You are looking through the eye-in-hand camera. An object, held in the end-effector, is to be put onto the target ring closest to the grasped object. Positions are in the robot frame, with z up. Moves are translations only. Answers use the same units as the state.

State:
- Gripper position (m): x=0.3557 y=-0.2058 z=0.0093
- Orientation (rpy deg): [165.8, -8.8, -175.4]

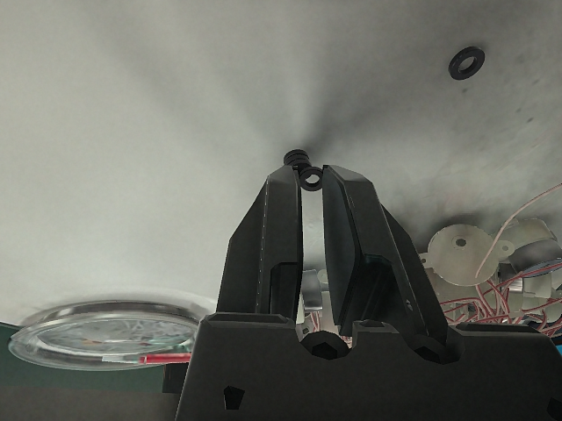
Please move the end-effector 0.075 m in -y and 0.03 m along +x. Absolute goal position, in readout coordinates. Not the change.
x=0.3857 y=-0.2808 z=0.0093
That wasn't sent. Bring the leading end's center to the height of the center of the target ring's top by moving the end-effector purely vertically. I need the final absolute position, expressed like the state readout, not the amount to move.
x=0.3557 y=-0.2058 z=0.0063
